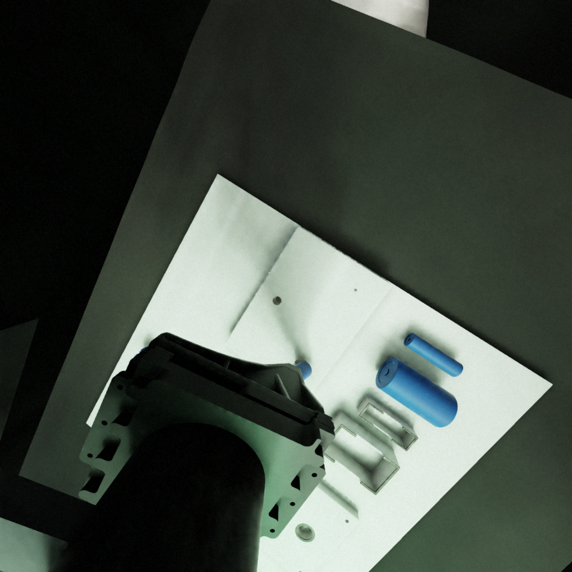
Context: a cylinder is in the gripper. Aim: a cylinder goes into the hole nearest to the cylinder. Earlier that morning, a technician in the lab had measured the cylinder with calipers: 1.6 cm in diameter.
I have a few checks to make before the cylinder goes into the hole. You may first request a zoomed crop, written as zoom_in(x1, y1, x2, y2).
zoom_in(260, 320, 360, 420)
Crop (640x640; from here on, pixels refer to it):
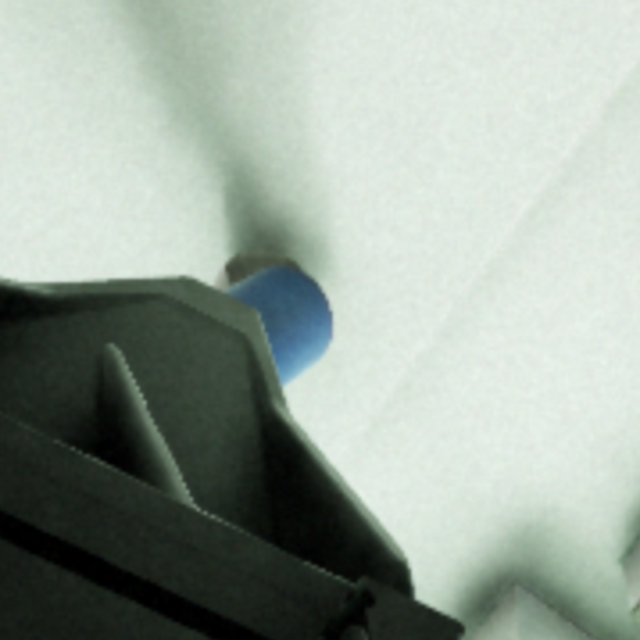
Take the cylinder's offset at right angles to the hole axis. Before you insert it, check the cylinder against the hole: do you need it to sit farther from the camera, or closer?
Farther
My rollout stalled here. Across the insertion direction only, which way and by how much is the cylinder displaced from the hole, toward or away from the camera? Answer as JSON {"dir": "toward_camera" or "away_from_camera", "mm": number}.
{"dir": "toward_camera", "mm": 1.2}
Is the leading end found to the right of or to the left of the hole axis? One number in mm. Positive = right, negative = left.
4.3
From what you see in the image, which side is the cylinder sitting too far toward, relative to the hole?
The right
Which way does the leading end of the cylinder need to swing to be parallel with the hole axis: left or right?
left
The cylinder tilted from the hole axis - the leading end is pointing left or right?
right
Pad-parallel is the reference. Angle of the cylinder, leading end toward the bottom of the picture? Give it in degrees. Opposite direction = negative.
0
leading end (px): [287, 316]
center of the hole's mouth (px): [263, 300]
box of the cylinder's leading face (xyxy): [241, 264, 334, 369]
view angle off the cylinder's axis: 29 degrees
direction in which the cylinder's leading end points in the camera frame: [0.49, 0.08, 0.87]
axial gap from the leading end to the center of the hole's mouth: 5.2 mm
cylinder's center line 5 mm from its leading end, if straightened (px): [284, 331]
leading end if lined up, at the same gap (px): [259, 315]
